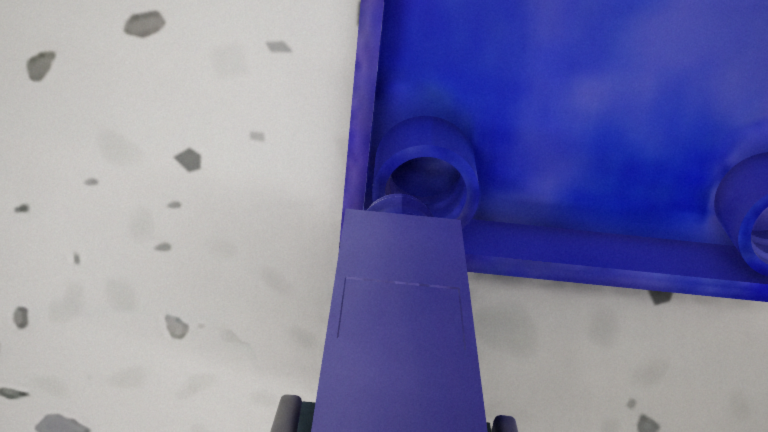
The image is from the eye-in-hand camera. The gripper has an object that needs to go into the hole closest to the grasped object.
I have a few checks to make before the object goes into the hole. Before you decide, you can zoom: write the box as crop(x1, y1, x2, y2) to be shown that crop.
crop(250, 80, 580, 410)
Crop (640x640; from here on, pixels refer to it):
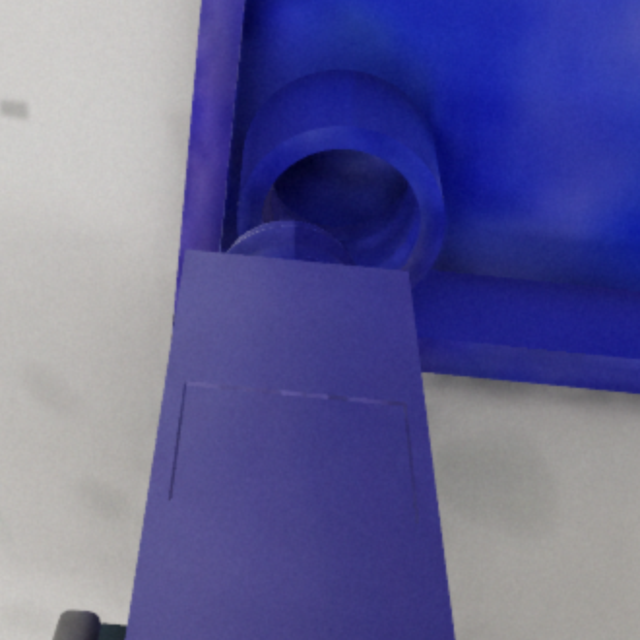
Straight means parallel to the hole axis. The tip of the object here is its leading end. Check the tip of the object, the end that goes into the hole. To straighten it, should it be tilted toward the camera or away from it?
Toward the camera
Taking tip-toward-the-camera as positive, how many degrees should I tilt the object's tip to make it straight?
2 degrees
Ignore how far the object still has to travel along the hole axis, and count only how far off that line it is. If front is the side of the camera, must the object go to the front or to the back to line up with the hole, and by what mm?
To the front, 2 mm.
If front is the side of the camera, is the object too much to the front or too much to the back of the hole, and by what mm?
Too much to the back, 2 mm.
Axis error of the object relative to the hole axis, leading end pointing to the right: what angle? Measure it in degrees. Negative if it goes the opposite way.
0
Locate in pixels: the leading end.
[287, 282]
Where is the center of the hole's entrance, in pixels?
[340, 222]
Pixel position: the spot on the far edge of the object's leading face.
[288, 344]
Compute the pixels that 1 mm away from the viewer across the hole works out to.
5.8
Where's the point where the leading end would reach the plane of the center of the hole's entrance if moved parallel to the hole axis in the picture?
[289, 234]
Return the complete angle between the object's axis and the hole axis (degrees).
2°
